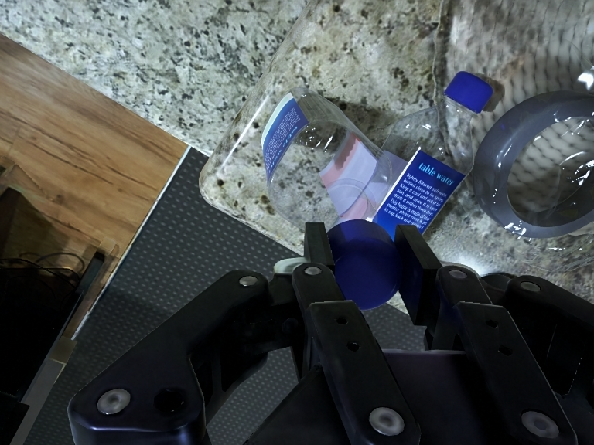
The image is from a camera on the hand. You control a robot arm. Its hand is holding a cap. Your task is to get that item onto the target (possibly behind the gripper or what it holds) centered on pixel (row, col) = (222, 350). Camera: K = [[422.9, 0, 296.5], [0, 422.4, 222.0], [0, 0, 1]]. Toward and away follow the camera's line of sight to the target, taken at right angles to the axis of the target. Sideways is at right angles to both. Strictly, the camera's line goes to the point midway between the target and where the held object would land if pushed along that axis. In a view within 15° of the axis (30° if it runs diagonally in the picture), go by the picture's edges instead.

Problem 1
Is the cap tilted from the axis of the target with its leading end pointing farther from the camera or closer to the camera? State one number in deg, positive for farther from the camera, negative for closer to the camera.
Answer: 4.7

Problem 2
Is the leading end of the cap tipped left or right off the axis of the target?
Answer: right

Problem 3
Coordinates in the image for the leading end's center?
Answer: (355, 254)

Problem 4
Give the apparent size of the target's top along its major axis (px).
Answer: 56 px

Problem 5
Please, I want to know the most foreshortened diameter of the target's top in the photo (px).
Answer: 48 px

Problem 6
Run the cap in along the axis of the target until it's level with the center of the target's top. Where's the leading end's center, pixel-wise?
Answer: (342, 226)

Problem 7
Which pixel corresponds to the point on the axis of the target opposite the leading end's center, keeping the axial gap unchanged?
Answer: (364, 250)
